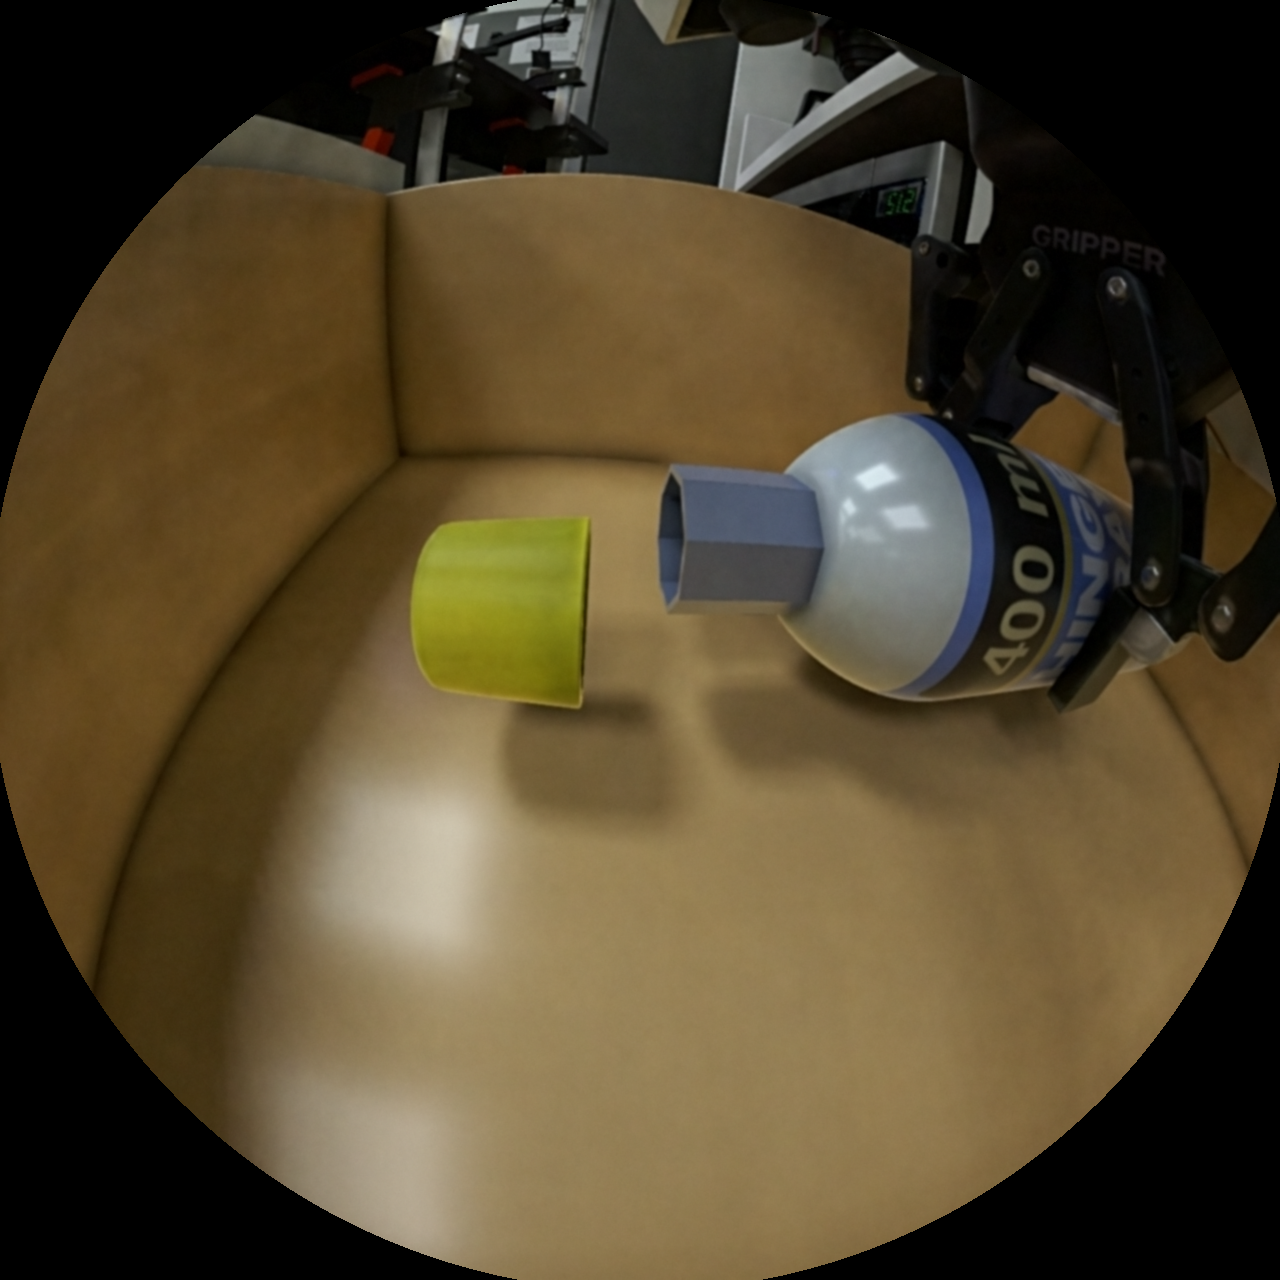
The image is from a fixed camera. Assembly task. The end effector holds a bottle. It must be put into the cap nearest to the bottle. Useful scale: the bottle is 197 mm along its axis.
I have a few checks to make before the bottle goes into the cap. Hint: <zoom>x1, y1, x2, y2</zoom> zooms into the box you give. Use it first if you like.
<zoom>550, 300, 1090, 840</zoom>
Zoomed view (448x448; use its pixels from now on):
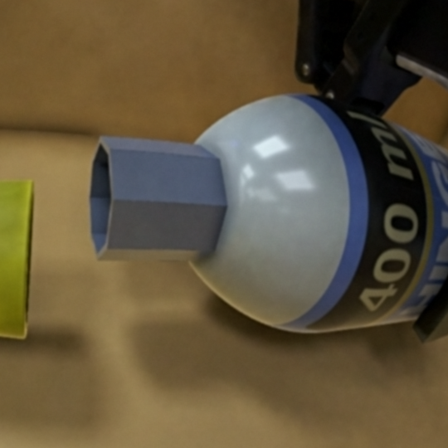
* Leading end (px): [98, 198]
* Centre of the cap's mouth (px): [29, 259]
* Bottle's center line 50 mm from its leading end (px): [280, 210]
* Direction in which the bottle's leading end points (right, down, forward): [-0.99, 0.01, -0.12]
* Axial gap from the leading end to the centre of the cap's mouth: 15 mm
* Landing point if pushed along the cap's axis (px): [33, 193]
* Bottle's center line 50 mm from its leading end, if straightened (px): [283, 220]
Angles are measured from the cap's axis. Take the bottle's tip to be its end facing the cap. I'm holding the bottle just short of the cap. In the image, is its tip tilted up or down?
Down
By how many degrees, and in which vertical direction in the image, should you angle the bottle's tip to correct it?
3.2° up
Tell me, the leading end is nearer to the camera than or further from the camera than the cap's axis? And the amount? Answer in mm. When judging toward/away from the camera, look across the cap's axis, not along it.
Unclear from this view: somewhere between 1 mm nearer and 10 mm further. I'd look again from closer, or from another side.
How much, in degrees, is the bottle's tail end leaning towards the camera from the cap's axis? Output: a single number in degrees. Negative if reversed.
-1.8
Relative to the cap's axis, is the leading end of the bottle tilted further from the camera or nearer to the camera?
Nearer
